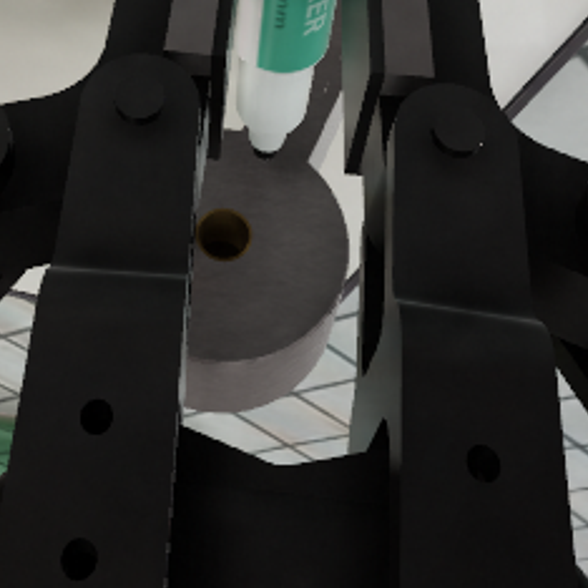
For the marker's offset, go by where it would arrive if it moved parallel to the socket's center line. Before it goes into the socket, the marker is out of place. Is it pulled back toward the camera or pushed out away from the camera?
Pushed out
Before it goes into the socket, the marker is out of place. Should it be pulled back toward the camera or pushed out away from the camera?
Pulled back
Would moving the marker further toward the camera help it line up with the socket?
Yes
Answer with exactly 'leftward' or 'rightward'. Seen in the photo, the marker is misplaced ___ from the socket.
rightward
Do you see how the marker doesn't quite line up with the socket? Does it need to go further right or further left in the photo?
It needs to go further left.
